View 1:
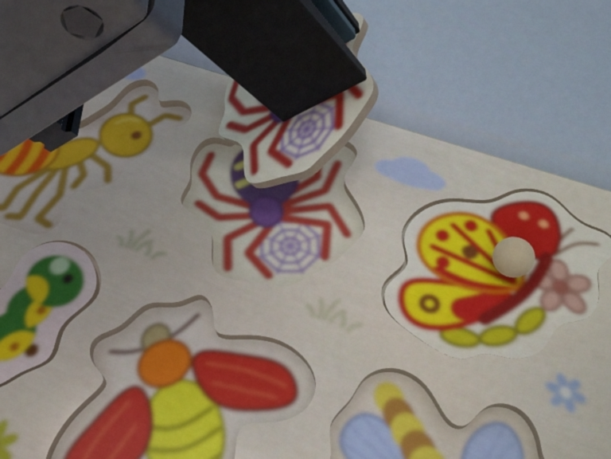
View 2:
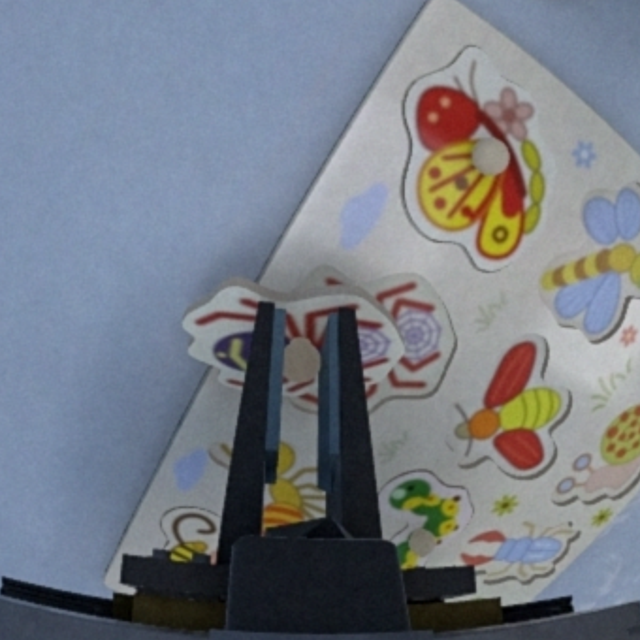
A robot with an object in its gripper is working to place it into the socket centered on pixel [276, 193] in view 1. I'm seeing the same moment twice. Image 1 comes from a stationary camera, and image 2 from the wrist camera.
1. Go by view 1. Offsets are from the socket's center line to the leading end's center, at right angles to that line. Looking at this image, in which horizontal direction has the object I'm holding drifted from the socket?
To the right.

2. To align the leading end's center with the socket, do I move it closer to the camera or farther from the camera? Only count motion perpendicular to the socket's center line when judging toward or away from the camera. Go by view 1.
closer

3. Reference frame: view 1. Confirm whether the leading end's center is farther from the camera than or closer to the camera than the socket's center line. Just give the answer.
farther
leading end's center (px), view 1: (297, 97)
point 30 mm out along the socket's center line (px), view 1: (272, 133)
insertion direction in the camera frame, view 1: [0.00, 0.53, 0.85]
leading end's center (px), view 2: (293, 340)
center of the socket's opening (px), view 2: (363, 346)
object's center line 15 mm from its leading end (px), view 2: (291, 383)
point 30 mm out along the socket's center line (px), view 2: (377, 387)
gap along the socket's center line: 18 mm
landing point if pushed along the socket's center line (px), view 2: (292, 319)
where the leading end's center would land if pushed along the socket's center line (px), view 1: (298, 133)
